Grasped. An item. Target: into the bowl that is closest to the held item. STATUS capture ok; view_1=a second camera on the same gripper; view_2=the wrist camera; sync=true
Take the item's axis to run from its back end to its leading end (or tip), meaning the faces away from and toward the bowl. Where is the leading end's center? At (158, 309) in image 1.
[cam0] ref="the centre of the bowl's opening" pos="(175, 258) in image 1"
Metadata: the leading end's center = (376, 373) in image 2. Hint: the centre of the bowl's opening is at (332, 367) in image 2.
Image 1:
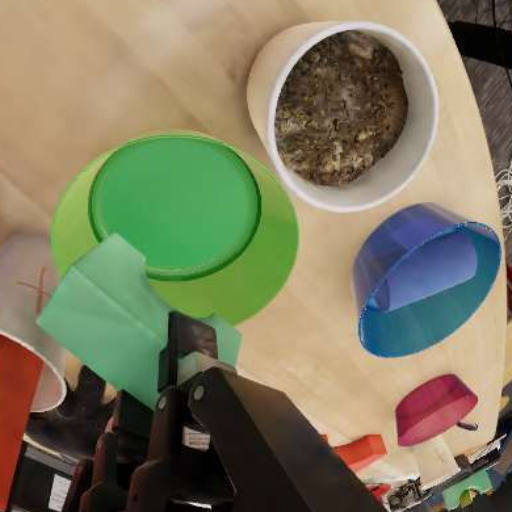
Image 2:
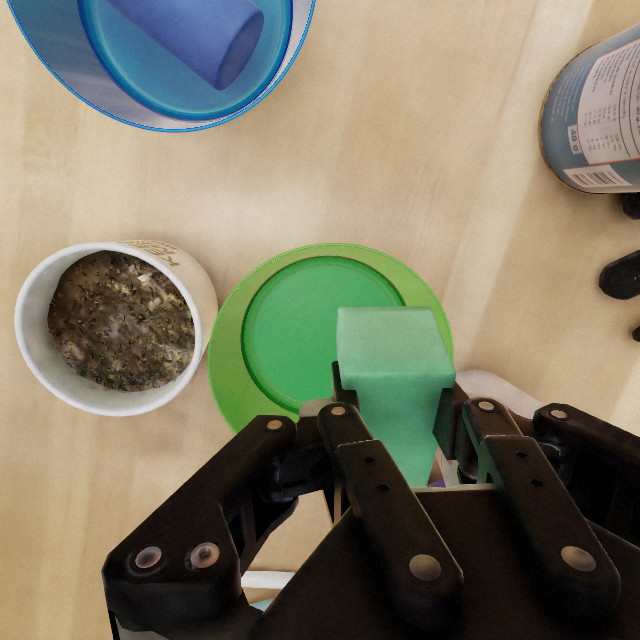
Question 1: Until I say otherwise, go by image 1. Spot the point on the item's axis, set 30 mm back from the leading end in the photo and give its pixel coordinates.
(134, 346)

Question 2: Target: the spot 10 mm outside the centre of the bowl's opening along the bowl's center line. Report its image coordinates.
(175, 272)

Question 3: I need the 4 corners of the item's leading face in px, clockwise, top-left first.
(115, 230), (244, 334), (195, 375), (79, 282)

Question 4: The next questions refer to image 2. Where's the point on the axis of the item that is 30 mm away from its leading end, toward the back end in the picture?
(386, 427)

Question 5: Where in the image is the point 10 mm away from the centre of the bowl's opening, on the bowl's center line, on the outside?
(333, 376)

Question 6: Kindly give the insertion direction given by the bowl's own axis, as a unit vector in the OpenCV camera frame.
[-0.04, -0.27, 0.96]

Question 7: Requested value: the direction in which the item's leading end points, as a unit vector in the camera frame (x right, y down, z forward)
[-0.02, -0.60, 0.80]

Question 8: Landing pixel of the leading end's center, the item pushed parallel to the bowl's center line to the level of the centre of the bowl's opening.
(371, 360)

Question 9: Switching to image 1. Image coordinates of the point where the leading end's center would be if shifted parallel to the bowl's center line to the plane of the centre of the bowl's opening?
(159, 286)

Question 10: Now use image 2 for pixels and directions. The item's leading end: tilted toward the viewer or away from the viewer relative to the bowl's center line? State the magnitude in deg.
toward, 20 degrees

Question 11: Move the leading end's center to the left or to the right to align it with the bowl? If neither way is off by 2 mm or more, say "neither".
left

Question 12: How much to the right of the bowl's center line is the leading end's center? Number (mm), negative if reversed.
18.9

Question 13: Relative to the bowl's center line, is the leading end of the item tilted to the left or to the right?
right

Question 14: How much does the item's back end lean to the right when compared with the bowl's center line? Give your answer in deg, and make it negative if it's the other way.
-7
